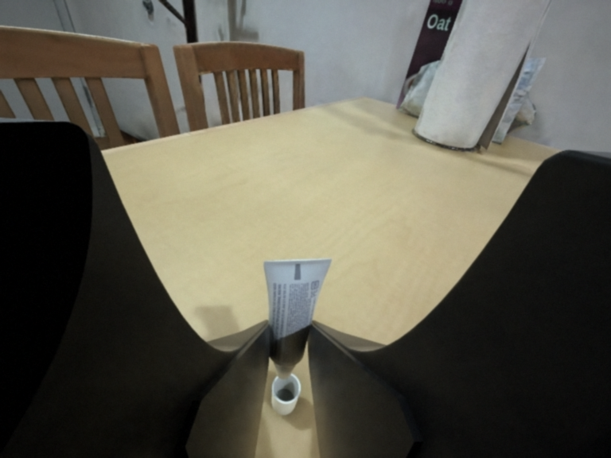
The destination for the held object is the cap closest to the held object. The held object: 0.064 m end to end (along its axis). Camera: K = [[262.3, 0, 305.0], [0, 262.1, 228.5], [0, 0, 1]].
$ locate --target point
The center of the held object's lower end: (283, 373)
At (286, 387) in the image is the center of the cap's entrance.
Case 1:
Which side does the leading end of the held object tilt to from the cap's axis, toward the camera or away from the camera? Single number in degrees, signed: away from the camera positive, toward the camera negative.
-10
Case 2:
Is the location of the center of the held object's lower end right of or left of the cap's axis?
Left
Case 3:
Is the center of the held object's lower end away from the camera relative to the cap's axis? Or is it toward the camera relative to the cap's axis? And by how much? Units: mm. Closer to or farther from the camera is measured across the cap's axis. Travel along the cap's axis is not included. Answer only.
Toward, 2 mm
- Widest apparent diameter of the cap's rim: 27 px
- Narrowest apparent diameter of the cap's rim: 24 px
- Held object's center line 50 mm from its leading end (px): (294, 290)
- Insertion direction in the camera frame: [-0.13, 0.78, 0.61]
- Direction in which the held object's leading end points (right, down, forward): [-0.12, 0.88, 0.46]
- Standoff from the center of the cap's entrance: 21 mm
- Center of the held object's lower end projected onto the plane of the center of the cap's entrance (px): (280, 391)
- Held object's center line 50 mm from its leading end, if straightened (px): (295, 309)
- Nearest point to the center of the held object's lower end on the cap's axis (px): (290, 369)
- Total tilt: 10 deg
